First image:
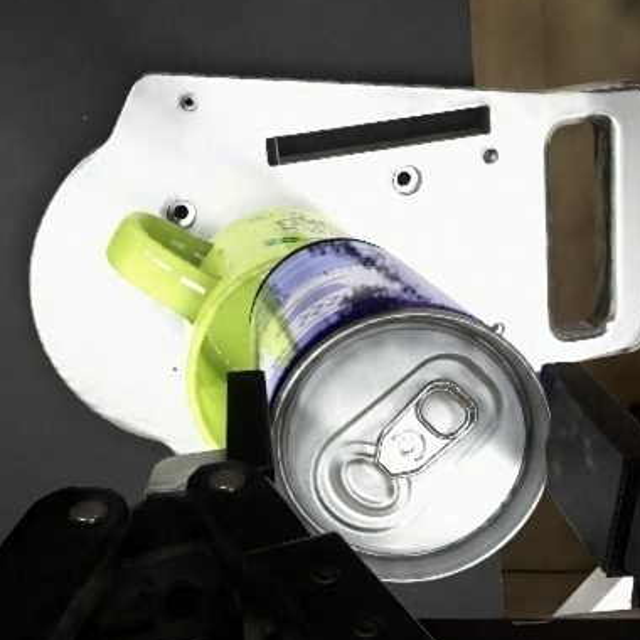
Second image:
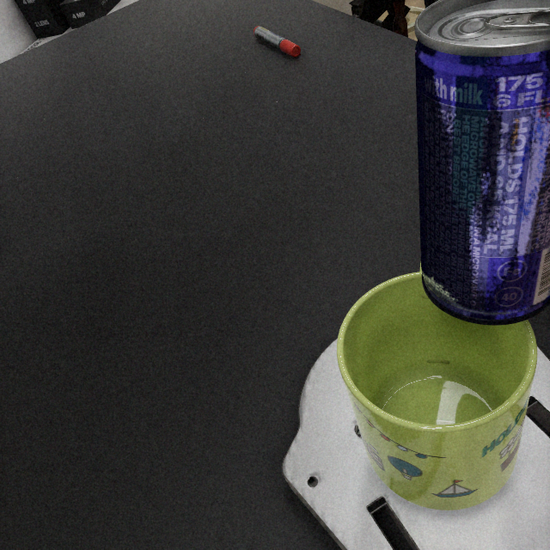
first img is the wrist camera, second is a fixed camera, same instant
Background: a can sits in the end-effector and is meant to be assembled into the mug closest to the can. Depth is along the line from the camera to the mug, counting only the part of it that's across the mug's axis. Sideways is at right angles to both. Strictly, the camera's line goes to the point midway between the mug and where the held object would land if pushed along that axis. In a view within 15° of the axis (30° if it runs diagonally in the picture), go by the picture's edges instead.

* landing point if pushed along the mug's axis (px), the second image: (485, 318)
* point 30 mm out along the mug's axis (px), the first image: (332, 413)
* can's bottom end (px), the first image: (337, 326)
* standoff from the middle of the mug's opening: 27.5 mm
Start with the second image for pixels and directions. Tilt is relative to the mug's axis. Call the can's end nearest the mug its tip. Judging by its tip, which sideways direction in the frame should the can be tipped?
Right
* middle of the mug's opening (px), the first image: (316, 379)
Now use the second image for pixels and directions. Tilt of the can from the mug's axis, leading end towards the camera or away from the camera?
towards
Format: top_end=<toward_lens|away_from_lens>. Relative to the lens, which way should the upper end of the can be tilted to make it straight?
top_end=toward_lens
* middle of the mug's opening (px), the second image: (431, 340)
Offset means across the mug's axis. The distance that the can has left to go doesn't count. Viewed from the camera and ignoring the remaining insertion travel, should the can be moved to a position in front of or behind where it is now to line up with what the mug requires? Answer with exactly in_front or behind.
in_front
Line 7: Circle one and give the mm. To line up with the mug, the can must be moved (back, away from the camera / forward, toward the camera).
Forward, toward the camera, 13.0 mm
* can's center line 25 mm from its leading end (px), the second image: (491, 231)
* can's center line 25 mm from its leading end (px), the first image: (349, 347)
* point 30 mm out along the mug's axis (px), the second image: (428, 298)
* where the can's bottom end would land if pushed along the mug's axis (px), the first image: (322, 302)
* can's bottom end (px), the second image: (487, 278)
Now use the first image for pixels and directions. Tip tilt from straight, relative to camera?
5° away from the camera.
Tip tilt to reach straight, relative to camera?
5° toward the camera.
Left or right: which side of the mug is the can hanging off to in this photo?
right
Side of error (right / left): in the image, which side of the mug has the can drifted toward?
Right
